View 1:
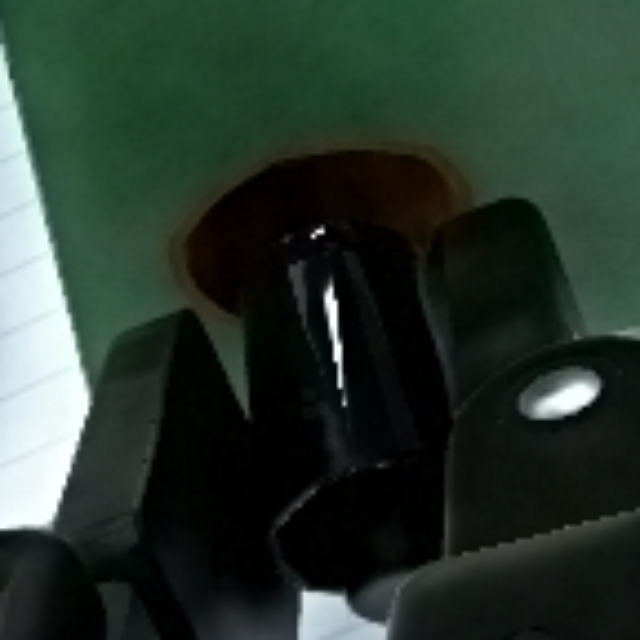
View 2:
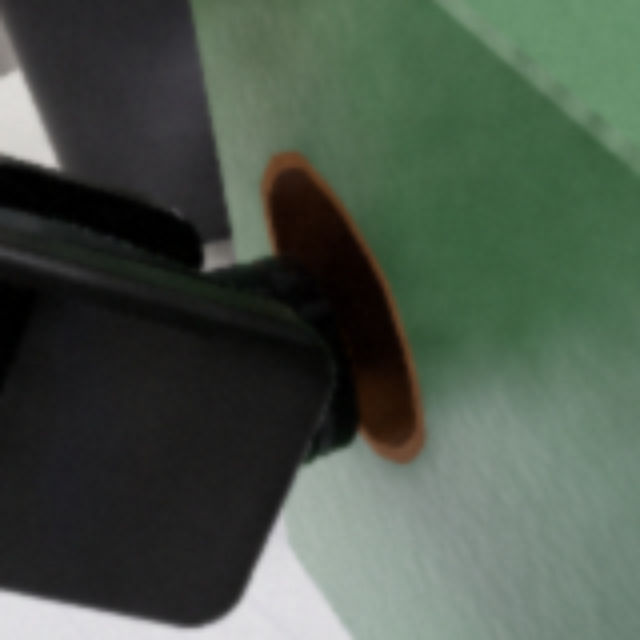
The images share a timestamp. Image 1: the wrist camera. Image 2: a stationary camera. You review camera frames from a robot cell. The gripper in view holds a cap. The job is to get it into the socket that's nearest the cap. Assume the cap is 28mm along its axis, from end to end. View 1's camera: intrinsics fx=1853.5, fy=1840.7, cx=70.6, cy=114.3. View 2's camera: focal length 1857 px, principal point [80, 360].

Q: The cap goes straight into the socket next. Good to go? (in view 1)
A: No. Tilt the cap's tail end 4.2° further from the camera, pivoting on its leading end. Move the cap 2.7 mm nearer to the camera. Then push it straight in.
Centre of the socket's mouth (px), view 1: [322, 239]
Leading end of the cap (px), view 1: [331, 280]
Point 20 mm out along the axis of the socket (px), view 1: [385, 460]
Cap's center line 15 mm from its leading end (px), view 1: [370, 437]
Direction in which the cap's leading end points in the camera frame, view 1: [-0.09, -0.71, 0.70]
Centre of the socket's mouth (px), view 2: [339, 309]
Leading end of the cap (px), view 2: [317, 348]
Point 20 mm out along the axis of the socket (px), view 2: [85, 416]
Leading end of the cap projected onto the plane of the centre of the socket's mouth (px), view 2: [343, 337]
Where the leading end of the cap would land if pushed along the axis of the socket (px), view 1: [325, 258]
